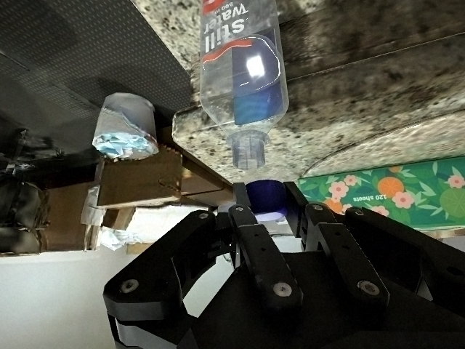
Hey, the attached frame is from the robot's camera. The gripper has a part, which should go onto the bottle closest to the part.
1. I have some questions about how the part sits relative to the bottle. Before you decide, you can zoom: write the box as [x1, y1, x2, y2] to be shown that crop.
[210, 130, 320, 240]
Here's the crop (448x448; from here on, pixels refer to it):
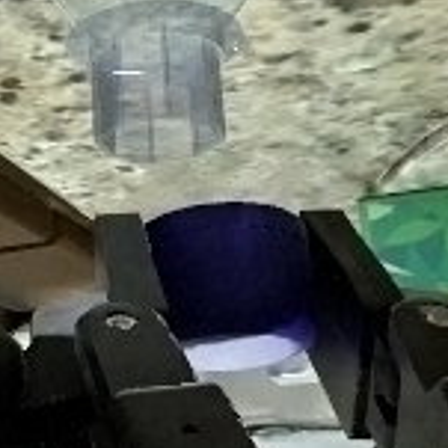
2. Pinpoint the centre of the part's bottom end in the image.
(219, 235)
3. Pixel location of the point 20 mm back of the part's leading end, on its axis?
(229, 349)
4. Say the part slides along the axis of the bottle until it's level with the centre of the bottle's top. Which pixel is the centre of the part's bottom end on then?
(211, 134)
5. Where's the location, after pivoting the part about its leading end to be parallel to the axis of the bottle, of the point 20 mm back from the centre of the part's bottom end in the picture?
(228, 352)
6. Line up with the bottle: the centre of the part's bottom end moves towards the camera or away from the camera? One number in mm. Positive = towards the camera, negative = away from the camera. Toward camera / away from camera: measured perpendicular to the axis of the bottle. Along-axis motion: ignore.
-1
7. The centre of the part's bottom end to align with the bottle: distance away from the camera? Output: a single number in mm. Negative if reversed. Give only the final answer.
1
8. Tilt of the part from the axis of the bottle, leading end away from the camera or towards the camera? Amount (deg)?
Away, 6.1 degrees
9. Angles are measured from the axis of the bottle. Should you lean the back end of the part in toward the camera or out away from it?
away
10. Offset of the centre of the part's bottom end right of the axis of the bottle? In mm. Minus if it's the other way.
9
